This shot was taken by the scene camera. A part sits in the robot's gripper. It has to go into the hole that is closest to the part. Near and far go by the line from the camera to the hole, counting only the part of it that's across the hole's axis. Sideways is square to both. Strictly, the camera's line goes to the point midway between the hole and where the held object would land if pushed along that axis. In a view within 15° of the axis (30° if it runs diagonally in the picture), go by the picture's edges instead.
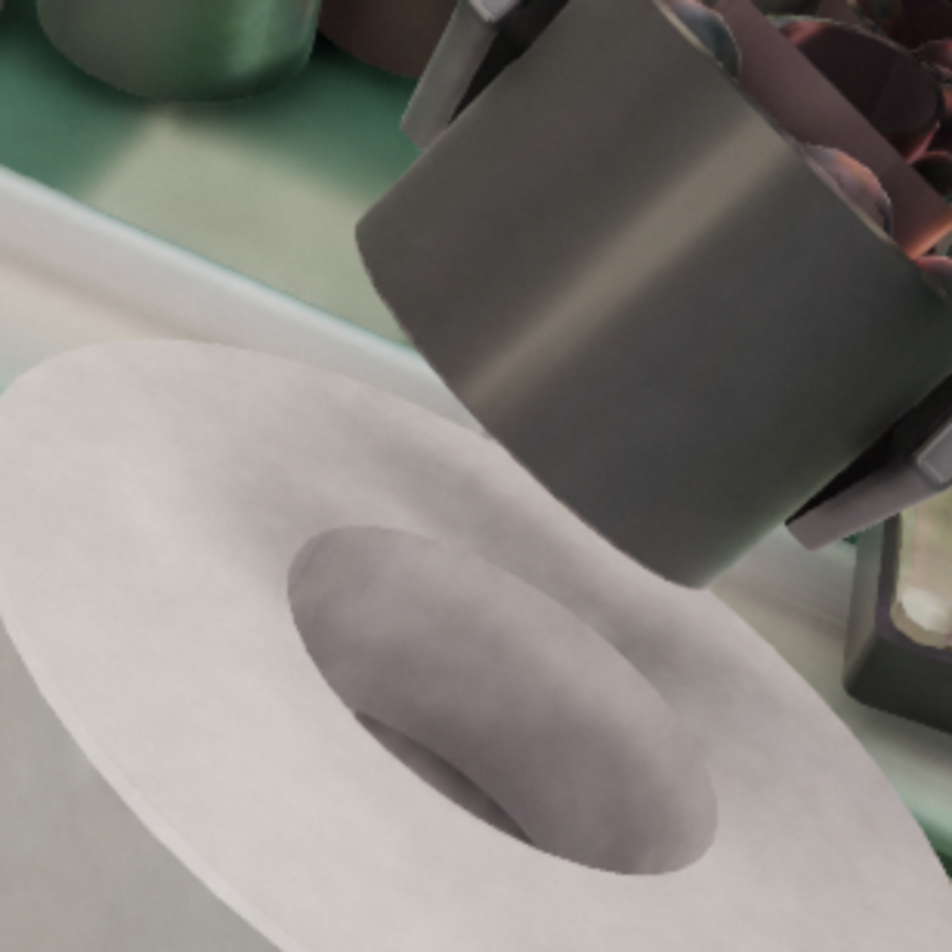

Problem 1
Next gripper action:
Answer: Tilt the part's tail end 11° to the left and 9° nearer to the camera, pivoting on its leading end. Shift the part 12.9 mm to the right and 5.3 mm nearer to the camera. Then guide it straight in.
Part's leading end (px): (533, 403)
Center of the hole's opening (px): (506, 689)
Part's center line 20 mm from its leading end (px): (699, 244)
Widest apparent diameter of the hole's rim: 508 px
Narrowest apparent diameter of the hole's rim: 222 px
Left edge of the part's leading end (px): (358, 221)
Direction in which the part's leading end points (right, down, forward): [-0.68, 0.66, 0.32]
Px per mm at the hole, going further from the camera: 4.8
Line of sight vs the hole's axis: 64°
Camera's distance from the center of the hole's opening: 19.6 cm
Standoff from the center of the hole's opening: 22.2 mm
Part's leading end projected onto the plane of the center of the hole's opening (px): (406, 588)
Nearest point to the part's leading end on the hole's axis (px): (642, 503)
